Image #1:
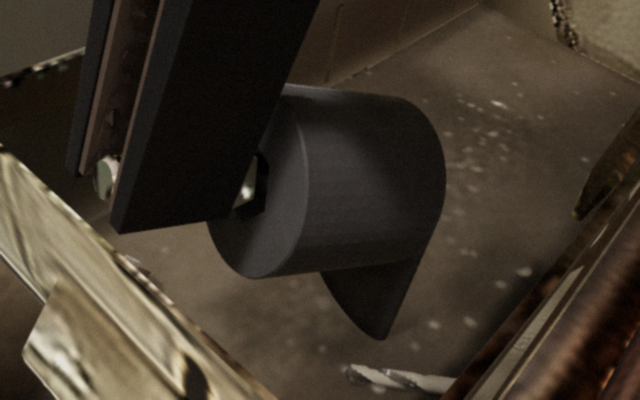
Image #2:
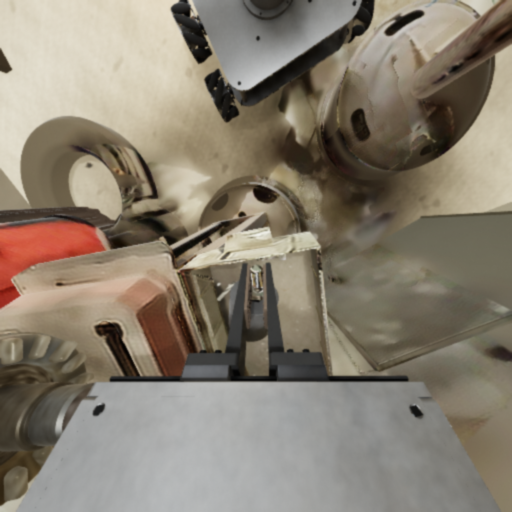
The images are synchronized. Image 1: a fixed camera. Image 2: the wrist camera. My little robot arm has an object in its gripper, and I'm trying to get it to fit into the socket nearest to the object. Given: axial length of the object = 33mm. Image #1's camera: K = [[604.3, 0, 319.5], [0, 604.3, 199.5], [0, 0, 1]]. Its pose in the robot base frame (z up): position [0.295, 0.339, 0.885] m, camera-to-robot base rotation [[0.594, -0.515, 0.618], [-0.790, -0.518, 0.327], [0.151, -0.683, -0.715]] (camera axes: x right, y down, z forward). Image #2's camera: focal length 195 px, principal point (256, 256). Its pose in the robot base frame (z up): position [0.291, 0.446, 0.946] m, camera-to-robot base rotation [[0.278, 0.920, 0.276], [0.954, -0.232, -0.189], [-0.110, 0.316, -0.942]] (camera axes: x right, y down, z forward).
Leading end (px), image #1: (235, 171)
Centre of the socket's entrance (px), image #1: (246, 180)
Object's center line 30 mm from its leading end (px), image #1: (118, 179)
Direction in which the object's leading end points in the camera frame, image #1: [0.67, -0.08, 0.73]
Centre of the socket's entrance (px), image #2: (254, 294)
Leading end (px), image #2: (258, 293)
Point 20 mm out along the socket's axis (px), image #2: (257, 278)
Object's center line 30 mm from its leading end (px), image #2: (256, 270)
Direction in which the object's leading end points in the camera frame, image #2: [0.05, 0.77, 0.64]
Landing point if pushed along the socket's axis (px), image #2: (258, 294)
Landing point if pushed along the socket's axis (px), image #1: (240, 171)

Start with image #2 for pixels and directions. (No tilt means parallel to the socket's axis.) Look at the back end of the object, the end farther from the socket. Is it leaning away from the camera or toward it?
Toward it

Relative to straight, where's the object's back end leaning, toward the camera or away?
It's leaning toward the camera.

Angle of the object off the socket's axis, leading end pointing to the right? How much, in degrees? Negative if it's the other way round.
+8.9

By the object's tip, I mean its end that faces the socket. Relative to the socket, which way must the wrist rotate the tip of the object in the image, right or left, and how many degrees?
Left, 8.9 degrees
